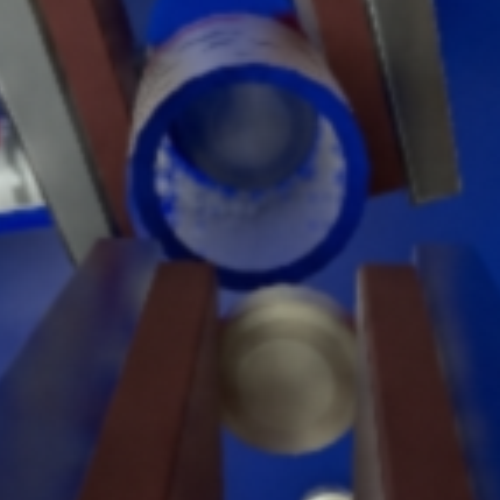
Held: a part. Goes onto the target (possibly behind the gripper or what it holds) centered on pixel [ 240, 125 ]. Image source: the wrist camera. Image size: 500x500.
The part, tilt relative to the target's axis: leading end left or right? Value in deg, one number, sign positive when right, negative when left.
5

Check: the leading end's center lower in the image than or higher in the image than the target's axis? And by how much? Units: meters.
Lower, 0.009 m

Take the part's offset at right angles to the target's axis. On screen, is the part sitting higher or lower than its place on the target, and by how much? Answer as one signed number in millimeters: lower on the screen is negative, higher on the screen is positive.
-9 mm

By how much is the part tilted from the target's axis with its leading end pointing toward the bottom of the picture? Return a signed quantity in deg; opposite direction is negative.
1

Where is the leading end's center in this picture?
x=288, y=360

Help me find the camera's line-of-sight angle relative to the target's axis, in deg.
12 degrees

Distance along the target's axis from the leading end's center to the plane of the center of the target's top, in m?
Can't tell exactly from nearly end-on: about 0.010 to 0.021 m. A side view would settle it.

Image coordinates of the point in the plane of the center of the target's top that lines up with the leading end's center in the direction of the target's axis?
x=274, y=267
